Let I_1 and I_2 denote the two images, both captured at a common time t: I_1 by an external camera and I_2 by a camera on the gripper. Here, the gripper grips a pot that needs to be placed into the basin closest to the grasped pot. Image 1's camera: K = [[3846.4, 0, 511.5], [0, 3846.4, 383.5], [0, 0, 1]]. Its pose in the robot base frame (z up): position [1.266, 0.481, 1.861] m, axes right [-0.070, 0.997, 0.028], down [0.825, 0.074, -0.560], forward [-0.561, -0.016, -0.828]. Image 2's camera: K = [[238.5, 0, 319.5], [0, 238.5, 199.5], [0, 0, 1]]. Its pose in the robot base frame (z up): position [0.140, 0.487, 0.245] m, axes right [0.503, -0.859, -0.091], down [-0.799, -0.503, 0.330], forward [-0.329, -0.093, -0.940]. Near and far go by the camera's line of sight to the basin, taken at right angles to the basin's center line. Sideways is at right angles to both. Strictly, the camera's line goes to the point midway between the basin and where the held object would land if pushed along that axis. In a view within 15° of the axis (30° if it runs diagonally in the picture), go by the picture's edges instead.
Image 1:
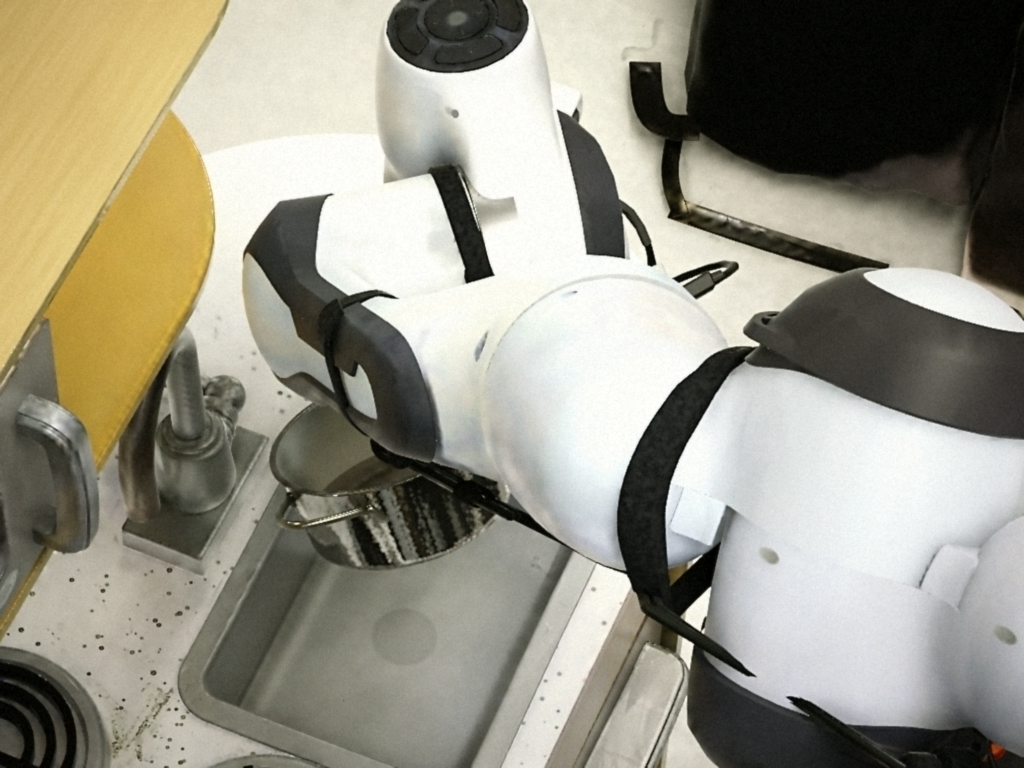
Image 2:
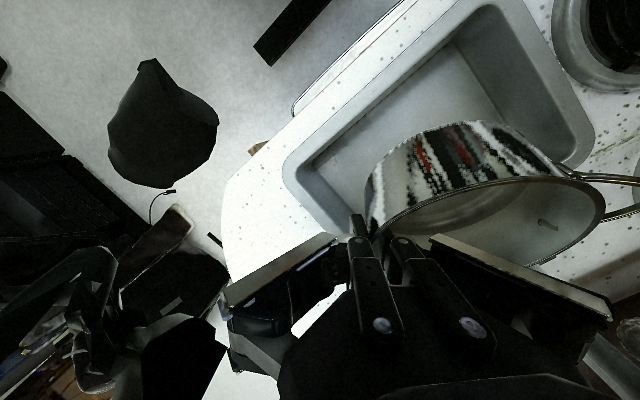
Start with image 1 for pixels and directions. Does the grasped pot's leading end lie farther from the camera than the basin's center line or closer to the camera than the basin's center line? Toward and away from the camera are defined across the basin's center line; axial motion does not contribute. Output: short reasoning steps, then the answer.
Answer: Image 1: leading end at (415, 519), basin at (407, 578)
Image 2: leading end at (436, 180), basin at (426, 162)
Let g be the gap along the axis, d the offset away from image 1's camera, and s the offset to the right in image 1
s ≈ 4.3 mm
In image 1 it looks 32.9 mm out along the axis: 0.52 g + 0.86 d = 32.9
In image 2 it looks 8.1 mm across the axis (down is positive): 1.0 d + 0.02 s = 8.1
Solving: g = 50.0 mm, d = 8.0 mm
Answer: farther
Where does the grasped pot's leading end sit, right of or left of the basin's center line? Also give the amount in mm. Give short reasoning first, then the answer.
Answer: Leading end at (415, 519), basin at (407, 578)
Gap along the axis ≈ 50.4 mm
Pushed straight in, it lands at (415, 566)
Its miss has a component of 7.6 px right
Scale that way ≈ 1.77 px/mm
Offset = 7.6 / 1.77 = 4.3 mm
Answer: 4.3 mm right
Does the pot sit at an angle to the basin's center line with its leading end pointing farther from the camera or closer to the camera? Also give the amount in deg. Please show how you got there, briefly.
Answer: Leading end at (415, 519)
30 mm back along its center line: (399, 474)
If it were straight, that would be at (416, 490)
The difference has a component of 20.0 px farther from the camera
At about 1.53 px/mm, that's 20.0 / 1.53 = 13.1 mm
Its rear end leans asin(13.1 / 30) = 26° that way, so its leading end points closer to the camera
Answer: 26° closer
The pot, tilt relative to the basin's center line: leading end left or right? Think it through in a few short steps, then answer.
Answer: Leading end at (415, 519)
30 mm back along its center line: (399, 474)
If it were straight, that would be at (416, 490)
The difference has a component of 16.8 px left
At about 1.82 px/mm, that's 16.8 / 1.82 = 9.2 mm
Its rear end leans asin(9.2 / 30) = 18° that way, so its leading end points right
Answer: right
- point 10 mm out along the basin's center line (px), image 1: (407, 569)
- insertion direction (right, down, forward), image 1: [-0.03, 0.56, 0.83]
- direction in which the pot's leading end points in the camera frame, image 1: [0.29, 0.84, 0.46]
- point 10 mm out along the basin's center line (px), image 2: (429, 164)
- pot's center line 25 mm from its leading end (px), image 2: (446, 205)
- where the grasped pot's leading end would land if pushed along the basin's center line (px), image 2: (417, 167)
